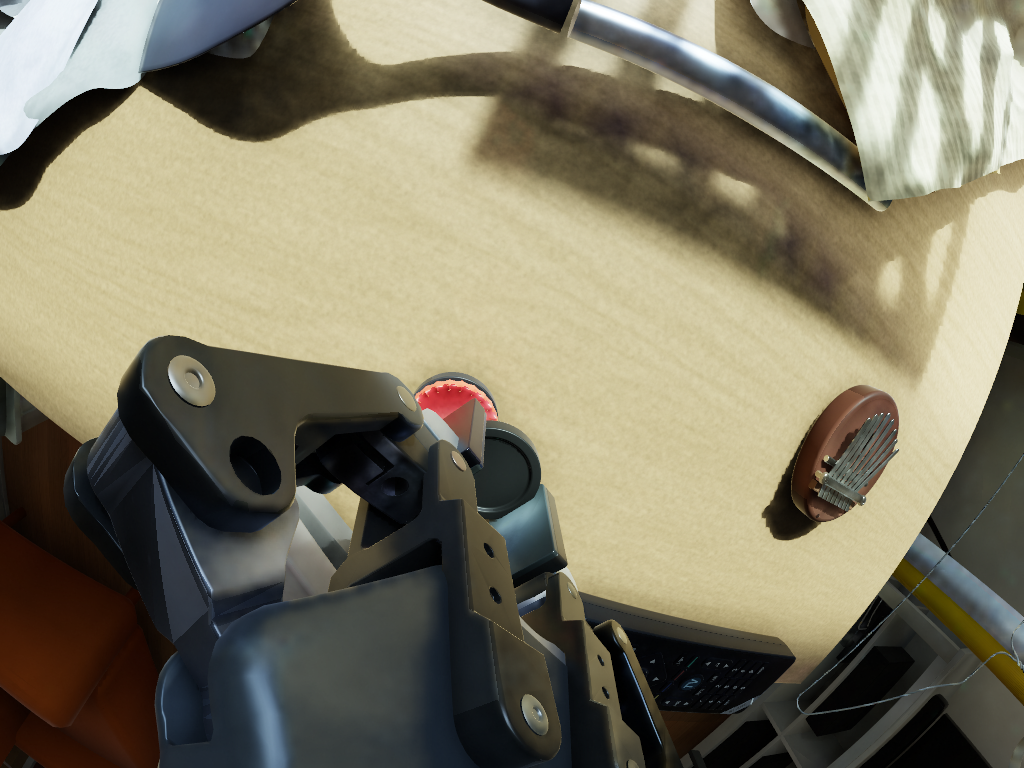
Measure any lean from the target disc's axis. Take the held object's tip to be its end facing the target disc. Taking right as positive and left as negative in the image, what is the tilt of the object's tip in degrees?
4°
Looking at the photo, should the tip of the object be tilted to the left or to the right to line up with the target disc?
To the left.
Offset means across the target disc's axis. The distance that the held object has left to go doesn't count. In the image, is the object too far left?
No
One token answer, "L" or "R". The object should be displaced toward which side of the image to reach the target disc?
L
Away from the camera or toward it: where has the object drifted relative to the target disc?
Away from it
